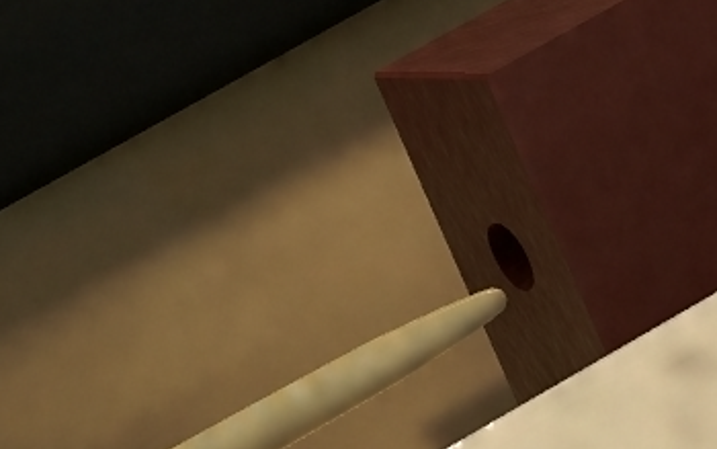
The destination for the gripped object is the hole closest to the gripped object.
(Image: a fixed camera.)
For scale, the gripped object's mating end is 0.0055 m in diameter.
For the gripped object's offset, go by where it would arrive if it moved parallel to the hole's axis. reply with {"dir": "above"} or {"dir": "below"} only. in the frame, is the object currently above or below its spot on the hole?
{"dir": "below"}
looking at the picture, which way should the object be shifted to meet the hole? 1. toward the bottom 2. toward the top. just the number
2
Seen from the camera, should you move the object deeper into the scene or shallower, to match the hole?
Deeper
